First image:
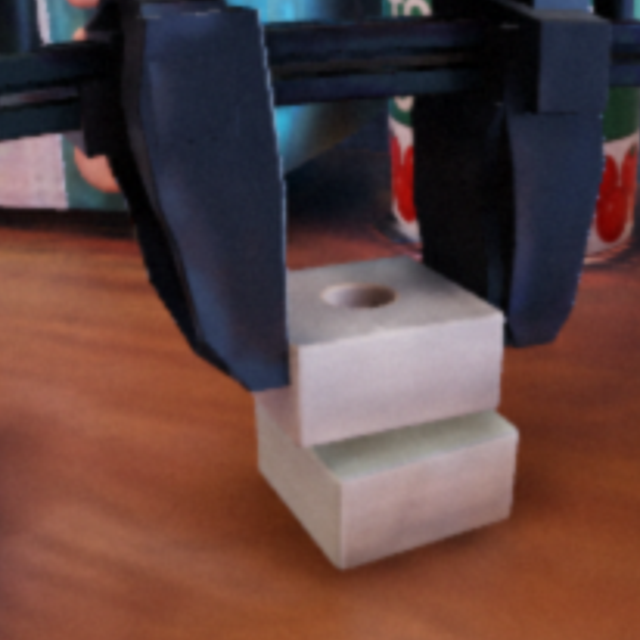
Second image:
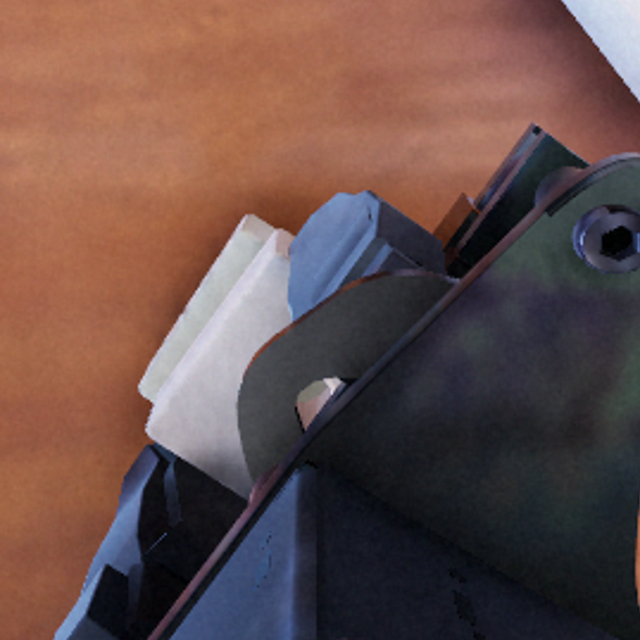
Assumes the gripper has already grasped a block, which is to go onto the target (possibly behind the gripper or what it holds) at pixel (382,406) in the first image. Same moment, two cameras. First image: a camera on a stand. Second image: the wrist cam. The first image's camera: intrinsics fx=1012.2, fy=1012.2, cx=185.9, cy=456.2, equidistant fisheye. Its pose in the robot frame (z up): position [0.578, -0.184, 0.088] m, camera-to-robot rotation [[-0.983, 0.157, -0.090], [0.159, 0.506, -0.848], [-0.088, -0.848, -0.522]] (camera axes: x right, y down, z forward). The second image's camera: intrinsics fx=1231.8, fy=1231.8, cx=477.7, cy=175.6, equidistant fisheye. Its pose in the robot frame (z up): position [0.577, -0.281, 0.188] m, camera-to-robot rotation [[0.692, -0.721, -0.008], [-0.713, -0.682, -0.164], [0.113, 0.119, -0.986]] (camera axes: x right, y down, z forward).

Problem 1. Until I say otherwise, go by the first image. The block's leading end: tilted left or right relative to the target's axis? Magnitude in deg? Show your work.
Leading end at [358, 387]
10 mm back along its center line: [358, 324]
If it were straight, that would be at [358, 326]
The difference has a component of 0.7 px right
At about 6.95 px/mm, that's 0.7 / 6.95 = 0.1 mm
Its tail end leans asin(0.1 / 10) = 1° that way, so its leading end points left
So: left, 1°

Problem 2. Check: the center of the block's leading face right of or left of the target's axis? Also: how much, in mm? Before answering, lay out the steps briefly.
Leading end at [358, 387], target at [382, 406]
Gap along the axis ≈ 2.2 mm
Pushed straight on, it lands at [358, 400]
Its miss has a component of 23.4 px left
Scale that way ≈ 6.73 px/mm
Offset = 23.4 / 6.73 = 3.5 mm
So: left, 3.5 mm

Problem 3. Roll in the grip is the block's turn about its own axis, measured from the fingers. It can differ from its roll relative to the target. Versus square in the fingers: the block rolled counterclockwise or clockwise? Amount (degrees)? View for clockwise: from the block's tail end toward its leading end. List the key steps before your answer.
Across its leading end, its midline runs from [259, 406] to [450, 371]
Square in the fingers, that would run from [260, 407] to [449, 370]
So it's rolled about 1° clockwise
So: clockwise, 1°

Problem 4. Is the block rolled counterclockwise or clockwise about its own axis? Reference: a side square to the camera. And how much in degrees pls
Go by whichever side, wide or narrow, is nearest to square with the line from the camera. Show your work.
Across its leading end, its midline runs from [259, 406] to [450, 371]
Square to the camera, that would run from [253, 387] to [463, 389]
So it's rolled about 25° counterclockwise
So: counterclockwise, 25°

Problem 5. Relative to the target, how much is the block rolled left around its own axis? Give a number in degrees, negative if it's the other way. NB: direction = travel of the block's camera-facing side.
2

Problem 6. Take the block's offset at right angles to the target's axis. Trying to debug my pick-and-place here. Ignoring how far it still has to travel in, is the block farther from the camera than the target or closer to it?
Farther

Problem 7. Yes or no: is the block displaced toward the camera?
No

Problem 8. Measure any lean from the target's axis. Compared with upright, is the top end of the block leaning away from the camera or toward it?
away

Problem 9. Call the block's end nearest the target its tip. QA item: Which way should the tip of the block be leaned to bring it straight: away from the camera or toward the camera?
The tip should be leaned 3° away from the camera.
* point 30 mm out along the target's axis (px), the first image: [381, 211]
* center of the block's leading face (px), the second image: [300, 370]
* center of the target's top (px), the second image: [273, 366]
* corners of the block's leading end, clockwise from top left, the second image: [278, 224], [447, 342], [321, 504], [154, 396]
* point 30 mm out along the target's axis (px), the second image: [262, 433]
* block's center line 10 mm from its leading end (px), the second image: [299, 394]
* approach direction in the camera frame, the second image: [-0.11, -0.12, 0.99]
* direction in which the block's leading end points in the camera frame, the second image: [-0.13, -0.18, 0.98]
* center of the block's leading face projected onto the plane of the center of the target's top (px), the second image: [300, 366]

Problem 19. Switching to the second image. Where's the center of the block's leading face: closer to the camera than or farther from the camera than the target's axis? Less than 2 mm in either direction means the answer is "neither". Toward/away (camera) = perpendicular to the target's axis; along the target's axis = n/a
neither
